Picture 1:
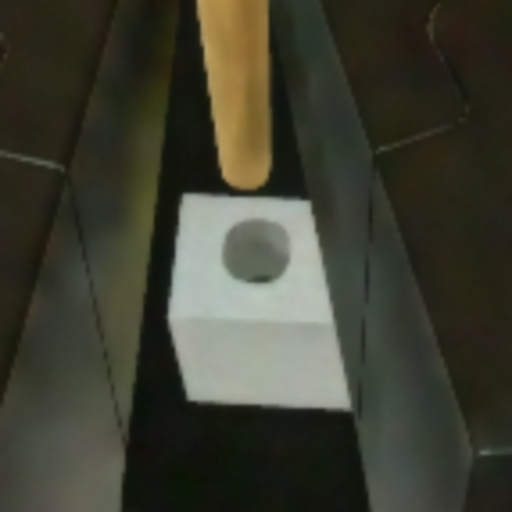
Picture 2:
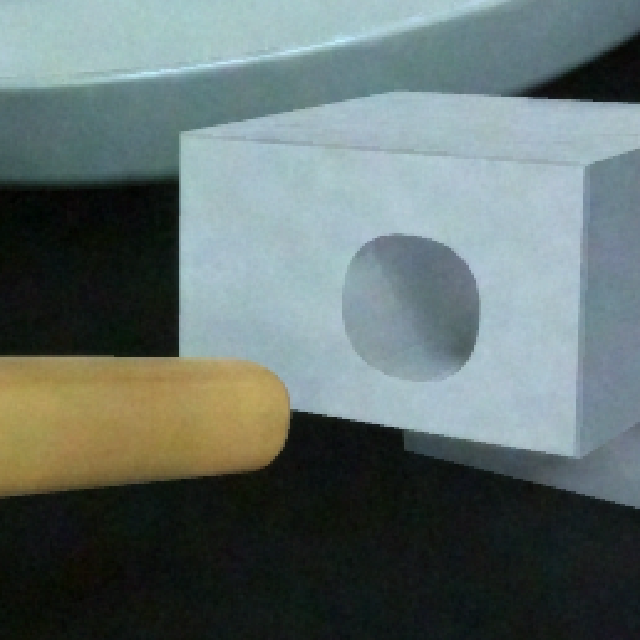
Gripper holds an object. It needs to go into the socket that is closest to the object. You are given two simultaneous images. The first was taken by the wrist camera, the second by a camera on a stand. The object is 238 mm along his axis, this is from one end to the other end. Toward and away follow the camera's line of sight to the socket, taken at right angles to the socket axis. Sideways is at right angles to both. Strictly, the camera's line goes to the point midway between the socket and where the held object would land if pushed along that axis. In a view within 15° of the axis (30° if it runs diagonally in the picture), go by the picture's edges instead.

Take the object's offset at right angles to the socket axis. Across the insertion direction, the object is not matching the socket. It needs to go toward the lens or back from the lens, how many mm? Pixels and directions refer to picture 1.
Toward the lens, 2.5 mm.
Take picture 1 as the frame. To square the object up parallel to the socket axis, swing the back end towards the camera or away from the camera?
away
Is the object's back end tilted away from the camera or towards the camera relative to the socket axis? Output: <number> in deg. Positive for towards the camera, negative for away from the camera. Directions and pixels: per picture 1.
11
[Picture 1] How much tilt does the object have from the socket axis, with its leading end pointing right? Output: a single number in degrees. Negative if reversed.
-1
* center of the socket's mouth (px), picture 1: [257, 250]
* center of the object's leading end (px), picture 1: [246, 168]
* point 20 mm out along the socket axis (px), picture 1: [249, 194]
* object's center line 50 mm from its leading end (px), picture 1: [237, 52]
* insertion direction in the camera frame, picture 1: [0.01, 0.53, 0.85]
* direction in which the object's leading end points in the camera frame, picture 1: [-0.03, 0.36, 0.93]
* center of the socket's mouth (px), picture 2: [409, 308]
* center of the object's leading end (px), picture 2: [250, 413]
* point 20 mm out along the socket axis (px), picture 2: [269, 363]
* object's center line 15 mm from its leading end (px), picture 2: [105, 420]
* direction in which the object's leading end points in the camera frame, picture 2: [0.65, 0.06, 0.75]
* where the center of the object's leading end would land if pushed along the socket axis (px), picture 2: [415, 343]
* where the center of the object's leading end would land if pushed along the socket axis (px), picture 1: [254, 235]
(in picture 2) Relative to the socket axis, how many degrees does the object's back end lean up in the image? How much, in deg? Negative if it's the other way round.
11
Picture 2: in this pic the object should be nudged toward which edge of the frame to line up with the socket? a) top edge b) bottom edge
a
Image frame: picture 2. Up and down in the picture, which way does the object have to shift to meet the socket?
Up
